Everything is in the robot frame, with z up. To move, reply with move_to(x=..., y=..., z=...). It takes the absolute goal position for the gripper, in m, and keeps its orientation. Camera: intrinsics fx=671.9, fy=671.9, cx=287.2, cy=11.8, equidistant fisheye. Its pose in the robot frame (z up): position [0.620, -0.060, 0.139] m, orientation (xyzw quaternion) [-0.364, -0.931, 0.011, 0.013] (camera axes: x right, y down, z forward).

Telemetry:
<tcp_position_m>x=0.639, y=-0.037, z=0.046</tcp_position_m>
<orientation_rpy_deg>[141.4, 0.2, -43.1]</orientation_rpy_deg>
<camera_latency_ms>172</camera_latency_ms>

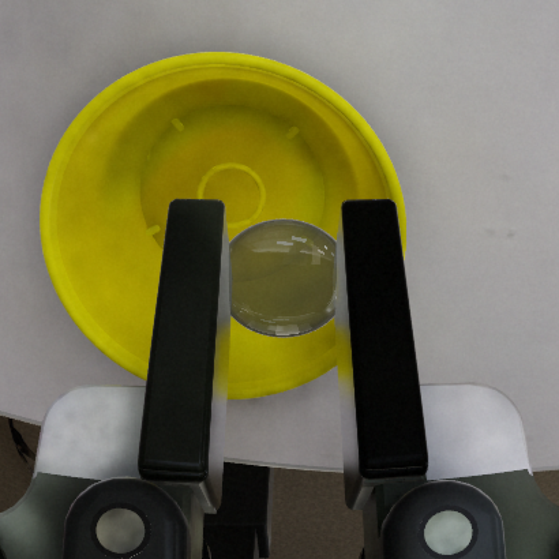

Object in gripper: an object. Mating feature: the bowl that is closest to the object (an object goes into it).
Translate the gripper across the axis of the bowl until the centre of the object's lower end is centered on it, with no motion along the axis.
move_to(x=0.645, y=-0.046, z=0.046)

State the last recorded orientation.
[141.4, 0.2, -43.1]
